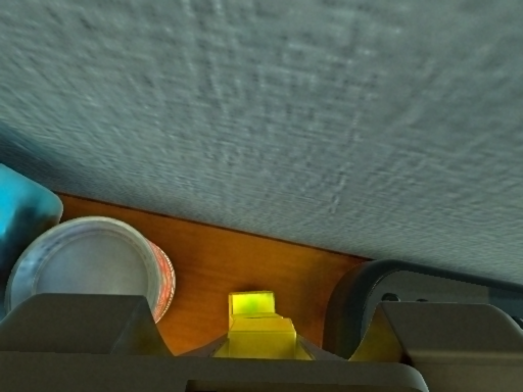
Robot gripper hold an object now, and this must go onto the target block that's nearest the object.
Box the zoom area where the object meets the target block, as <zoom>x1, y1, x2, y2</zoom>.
<zoom>190, 272, 310, 392</zoom>
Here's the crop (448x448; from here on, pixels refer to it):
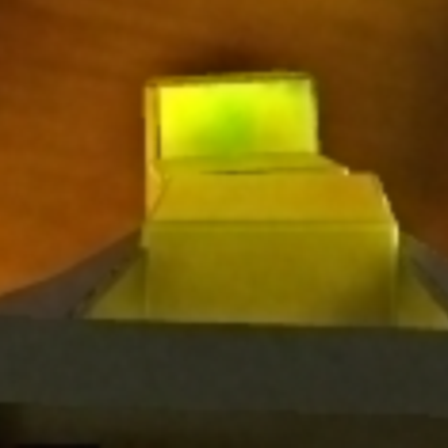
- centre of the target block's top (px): x=260, y=280
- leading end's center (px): x=273, y=281
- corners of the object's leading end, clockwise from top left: x=165, y=171, x=380, y=171, x=384, y=396, x=162, y=395
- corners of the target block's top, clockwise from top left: x=159, y=175, x=348, y=162, x=363, y=386, x=164, y=407
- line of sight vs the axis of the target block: 13°
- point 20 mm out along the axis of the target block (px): x=283, y=309
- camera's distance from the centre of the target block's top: 19.3 cm
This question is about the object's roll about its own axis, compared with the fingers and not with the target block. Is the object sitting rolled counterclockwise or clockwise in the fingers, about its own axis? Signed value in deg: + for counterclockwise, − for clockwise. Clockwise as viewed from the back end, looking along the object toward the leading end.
1
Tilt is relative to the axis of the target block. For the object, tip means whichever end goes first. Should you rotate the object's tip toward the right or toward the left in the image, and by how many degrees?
Toward the left, 10°
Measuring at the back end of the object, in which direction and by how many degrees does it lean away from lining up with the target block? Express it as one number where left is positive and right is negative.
+10°
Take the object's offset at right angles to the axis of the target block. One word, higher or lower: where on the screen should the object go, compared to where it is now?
lower
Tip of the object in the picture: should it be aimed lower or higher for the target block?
lower
